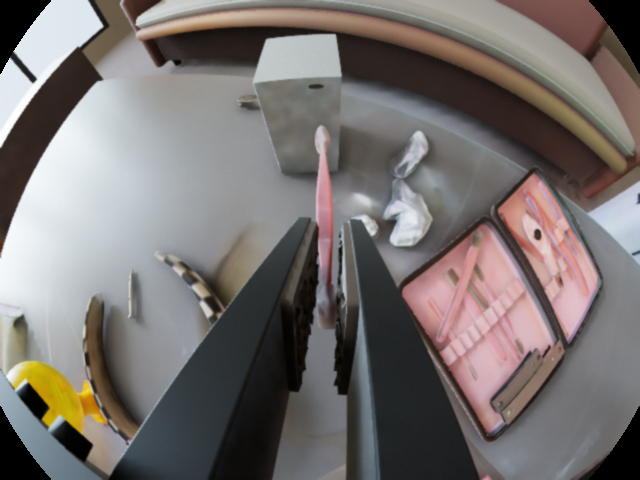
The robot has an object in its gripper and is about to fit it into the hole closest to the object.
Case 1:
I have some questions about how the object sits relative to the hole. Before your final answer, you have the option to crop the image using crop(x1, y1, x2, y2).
crop(250, 50, 390, 190)
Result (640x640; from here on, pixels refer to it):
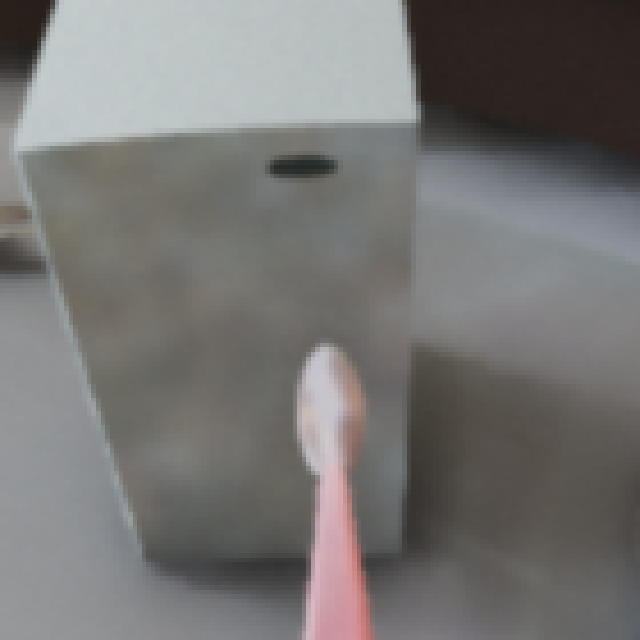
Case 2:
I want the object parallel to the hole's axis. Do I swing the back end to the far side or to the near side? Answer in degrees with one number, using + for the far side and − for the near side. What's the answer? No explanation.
0
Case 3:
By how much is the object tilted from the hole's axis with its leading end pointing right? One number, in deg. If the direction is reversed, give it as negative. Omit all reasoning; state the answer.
-1
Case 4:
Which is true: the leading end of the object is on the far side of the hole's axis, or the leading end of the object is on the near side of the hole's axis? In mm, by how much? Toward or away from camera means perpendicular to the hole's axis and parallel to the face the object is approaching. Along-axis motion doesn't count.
Far side, 6.8 mm
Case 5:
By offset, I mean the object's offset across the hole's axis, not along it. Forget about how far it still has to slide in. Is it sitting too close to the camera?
No
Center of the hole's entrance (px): [302, 167]
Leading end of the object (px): [327, 351]
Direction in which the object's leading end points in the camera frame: [-0.03, -0.95, 0.31]
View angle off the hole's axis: 37°
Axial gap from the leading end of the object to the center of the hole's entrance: 23.2 mm
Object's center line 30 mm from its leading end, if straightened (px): [332, 595]
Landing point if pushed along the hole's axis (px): [323, 211]
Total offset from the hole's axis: 7.2 mm
